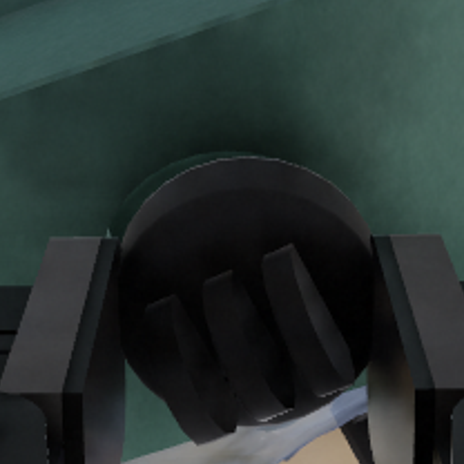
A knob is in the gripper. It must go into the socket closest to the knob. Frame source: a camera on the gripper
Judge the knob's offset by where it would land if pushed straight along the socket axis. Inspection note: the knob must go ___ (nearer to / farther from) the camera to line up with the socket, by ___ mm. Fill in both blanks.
Farther from, 5 mm
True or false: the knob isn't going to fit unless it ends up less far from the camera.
False
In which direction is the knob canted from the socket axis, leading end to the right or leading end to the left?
Right
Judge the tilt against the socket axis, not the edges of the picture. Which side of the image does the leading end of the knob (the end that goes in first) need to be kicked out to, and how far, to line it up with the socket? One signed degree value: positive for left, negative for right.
2°
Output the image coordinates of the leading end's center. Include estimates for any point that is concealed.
[247, 271]
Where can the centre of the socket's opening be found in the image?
[228, 263]
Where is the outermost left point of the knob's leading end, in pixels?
[117, 278]
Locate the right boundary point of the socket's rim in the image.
[353, 254]
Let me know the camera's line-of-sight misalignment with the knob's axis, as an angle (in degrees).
30 deg
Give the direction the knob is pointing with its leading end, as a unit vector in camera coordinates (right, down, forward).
[-0.01, -0.38, 0.92]
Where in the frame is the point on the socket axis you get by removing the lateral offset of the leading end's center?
[231, 315]
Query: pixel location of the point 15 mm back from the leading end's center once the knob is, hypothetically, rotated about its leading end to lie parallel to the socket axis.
[254, 352]
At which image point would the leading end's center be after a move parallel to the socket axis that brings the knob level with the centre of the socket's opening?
[243, 221]
